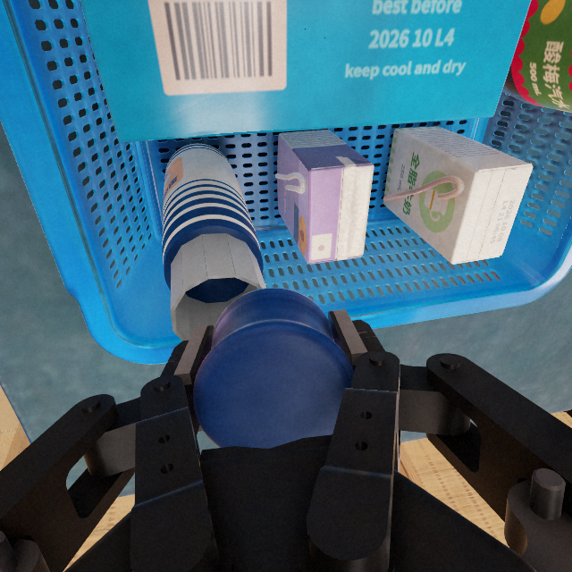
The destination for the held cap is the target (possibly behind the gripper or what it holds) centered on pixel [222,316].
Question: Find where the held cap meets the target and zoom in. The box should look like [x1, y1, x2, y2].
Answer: [110, 150, 410, 450]
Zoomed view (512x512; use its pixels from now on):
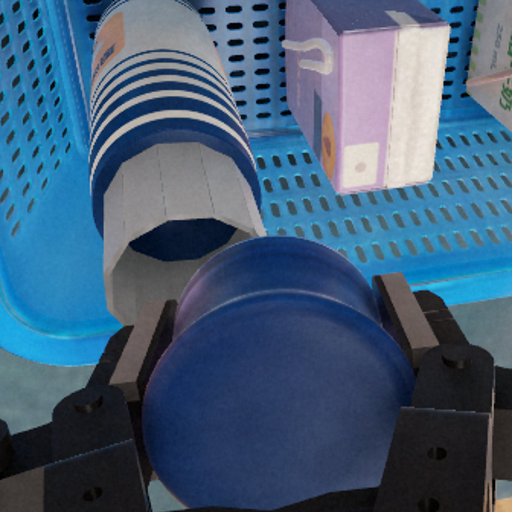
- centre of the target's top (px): (191, 285)
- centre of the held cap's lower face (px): (278, 332)
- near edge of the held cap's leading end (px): (262, 236)
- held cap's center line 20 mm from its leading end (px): (280, 379)
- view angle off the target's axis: 39 deg
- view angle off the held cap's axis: 27 deg
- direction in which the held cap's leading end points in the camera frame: [-0.06, -0.32, 0.95]

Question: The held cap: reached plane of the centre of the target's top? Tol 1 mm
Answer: no
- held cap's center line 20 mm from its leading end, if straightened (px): (298, 399)
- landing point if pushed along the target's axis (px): (265, 290)

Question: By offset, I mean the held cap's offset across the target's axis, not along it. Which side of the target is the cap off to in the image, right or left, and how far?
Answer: Right, 16.9 mm

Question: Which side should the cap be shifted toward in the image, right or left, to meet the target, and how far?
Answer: Left, 16.9 mm

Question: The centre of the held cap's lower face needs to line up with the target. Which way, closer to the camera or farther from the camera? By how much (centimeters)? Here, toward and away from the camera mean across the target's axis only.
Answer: 0.71 cm closer

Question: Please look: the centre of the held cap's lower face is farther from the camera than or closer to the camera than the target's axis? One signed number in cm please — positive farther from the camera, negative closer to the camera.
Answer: +0.71

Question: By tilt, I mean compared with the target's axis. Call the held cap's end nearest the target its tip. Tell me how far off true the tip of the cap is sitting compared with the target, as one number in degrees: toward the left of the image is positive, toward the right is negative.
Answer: -7°

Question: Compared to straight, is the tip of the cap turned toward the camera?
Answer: No

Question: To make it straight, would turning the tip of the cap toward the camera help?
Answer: Yes
